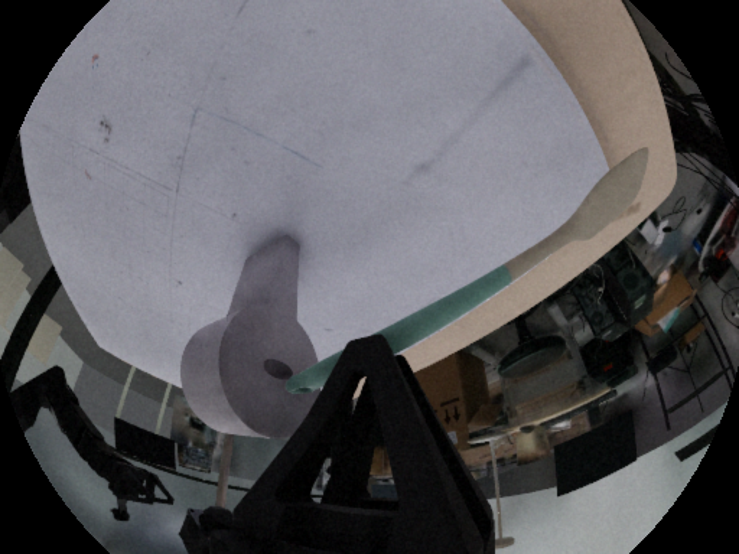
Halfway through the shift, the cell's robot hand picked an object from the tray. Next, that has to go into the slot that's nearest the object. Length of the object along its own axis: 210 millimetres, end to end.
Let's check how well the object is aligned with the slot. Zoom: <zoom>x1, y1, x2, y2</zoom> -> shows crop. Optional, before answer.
<zoom>190, 350, 340, 500</zoom>
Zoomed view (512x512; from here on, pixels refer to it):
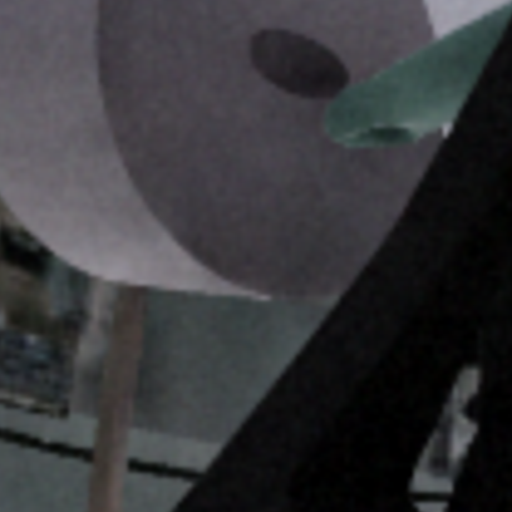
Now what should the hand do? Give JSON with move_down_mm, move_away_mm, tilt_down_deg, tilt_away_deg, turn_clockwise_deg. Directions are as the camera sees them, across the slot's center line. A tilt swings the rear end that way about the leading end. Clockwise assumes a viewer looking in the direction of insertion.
{"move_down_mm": -10.5, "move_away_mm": 2.9, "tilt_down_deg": 13, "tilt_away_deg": -7, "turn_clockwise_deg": 0}
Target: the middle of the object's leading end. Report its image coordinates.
(335, 134)
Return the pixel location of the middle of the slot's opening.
(301, 65)
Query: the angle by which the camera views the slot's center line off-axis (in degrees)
44 deg
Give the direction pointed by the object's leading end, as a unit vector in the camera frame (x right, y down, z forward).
[-0.85, 0.50, 0.18]
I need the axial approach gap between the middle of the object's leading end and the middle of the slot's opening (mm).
7 mm
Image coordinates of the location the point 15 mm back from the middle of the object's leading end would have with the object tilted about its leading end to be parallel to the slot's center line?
(418, 123)
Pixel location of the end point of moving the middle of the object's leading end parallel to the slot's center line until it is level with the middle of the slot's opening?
(300, 138)
